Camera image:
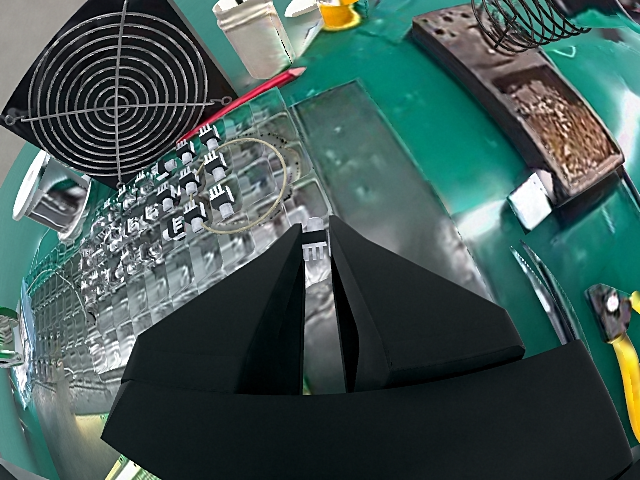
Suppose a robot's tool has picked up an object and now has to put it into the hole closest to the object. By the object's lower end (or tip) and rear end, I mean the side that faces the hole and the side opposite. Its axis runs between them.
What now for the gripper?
It's lined up and straight, so push it straight in.
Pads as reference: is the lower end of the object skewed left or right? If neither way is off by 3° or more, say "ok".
right
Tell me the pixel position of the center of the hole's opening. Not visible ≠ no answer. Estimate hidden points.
(323, 247)
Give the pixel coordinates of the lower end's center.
(319, 244)
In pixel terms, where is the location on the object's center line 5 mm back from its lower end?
(316, 240)
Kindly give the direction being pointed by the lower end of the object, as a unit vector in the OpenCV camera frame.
[0.24, 0.29, 0.93]
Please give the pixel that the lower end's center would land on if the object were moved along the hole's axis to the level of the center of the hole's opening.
(325, 250)
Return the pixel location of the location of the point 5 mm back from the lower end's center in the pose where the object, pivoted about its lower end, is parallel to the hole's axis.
(316, 241)
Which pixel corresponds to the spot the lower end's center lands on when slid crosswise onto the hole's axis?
(316, 241)
